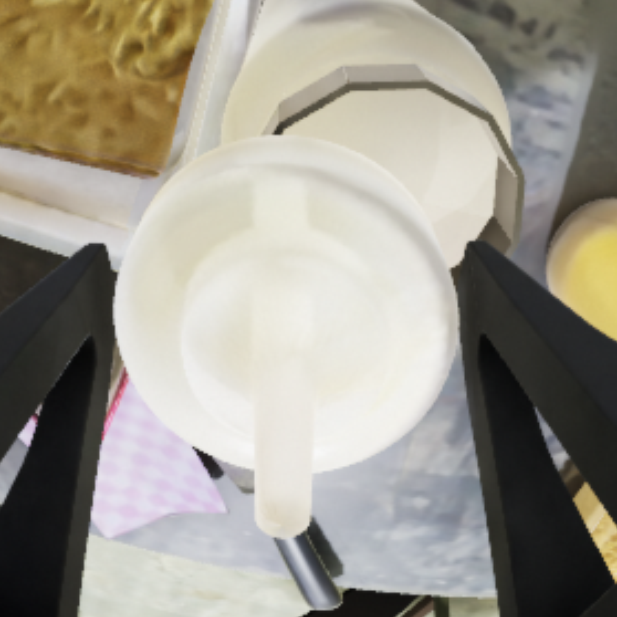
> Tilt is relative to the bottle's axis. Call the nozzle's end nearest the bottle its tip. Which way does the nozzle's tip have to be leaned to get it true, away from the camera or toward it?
Toward
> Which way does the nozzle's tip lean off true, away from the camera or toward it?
Away
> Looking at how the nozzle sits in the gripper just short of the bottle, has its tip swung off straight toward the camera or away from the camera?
Its tip has swung 3° away from the camera.
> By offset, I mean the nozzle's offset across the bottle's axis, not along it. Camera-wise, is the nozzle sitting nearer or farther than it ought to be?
farther
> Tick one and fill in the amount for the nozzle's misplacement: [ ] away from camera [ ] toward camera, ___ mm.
Away from camera, 9.1 mm
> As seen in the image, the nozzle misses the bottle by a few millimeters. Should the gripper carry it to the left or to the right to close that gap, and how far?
To the right, 18.3 mm
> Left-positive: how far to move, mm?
-18.3 mm
